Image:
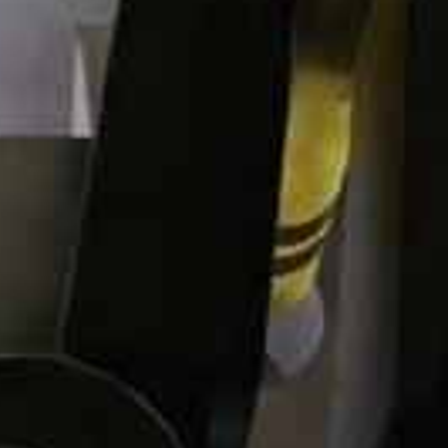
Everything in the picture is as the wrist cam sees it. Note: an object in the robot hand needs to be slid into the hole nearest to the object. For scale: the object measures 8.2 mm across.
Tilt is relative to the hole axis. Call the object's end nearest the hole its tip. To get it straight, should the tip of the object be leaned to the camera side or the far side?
Lean it 4° to the far side.
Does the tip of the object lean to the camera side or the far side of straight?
It leans to the camera side, by 4°.
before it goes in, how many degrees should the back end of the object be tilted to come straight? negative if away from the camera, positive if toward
+4°
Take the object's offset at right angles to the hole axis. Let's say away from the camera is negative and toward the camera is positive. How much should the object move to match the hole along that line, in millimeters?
+3.2 mm
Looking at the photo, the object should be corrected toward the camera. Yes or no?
Yes
